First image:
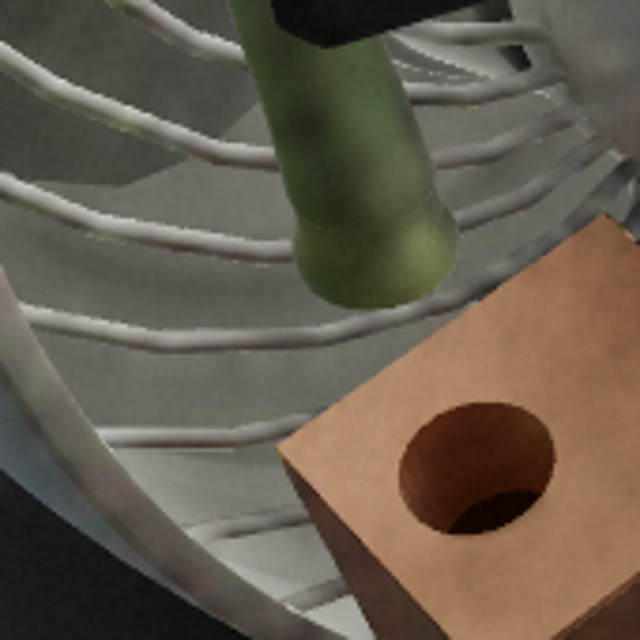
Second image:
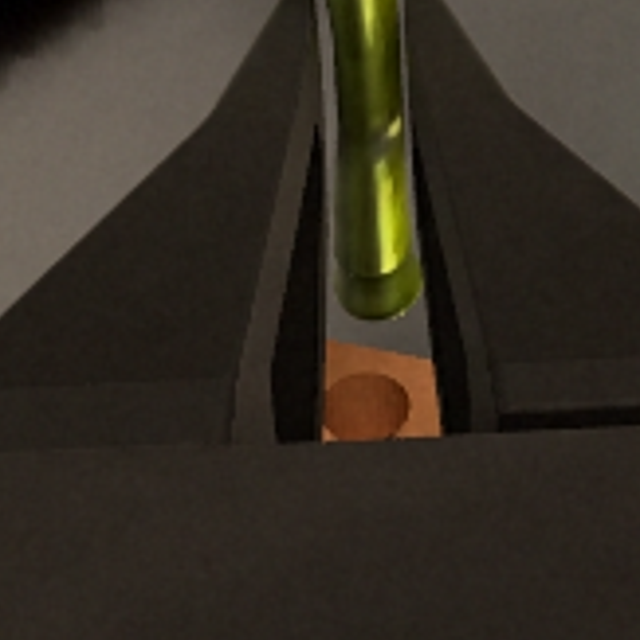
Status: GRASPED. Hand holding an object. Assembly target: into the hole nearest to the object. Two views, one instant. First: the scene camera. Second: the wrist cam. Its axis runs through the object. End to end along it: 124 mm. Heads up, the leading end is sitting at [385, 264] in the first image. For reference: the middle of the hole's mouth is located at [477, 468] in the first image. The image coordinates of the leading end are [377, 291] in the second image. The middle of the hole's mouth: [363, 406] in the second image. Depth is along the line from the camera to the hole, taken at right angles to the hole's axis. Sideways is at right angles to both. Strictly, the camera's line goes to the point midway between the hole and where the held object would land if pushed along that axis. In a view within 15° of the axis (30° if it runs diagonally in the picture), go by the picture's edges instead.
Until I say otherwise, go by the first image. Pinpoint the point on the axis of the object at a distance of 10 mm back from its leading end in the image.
[355, 162]

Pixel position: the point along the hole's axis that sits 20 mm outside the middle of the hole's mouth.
[411, 312]

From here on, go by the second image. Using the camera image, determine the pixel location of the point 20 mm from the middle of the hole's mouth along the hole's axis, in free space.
[354, 293]

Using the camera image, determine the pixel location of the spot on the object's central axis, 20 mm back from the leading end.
[367, 174]

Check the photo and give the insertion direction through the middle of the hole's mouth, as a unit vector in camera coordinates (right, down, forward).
[0.06, 0.79, 0.61]

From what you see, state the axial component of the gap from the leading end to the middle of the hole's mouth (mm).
21.7 mm

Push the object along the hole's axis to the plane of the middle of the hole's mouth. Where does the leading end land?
[386, 415]

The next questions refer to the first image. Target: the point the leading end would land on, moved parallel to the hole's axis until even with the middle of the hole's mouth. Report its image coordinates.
[458, 437]

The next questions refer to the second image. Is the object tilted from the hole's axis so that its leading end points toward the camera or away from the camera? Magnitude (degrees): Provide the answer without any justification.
Away, 6°

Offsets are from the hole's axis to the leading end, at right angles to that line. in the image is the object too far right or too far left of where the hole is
too far right

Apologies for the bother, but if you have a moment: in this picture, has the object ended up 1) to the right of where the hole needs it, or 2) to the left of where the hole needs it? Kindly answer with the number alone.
1

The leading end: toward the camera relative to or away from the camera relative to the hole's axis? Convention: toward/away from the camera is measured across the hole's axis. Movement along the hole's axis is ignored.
Toward

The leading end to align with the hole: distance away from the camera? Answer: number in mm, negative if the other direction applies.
+1.7

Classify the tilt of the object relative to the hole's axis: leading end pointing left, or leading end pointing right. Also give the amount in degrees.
0°
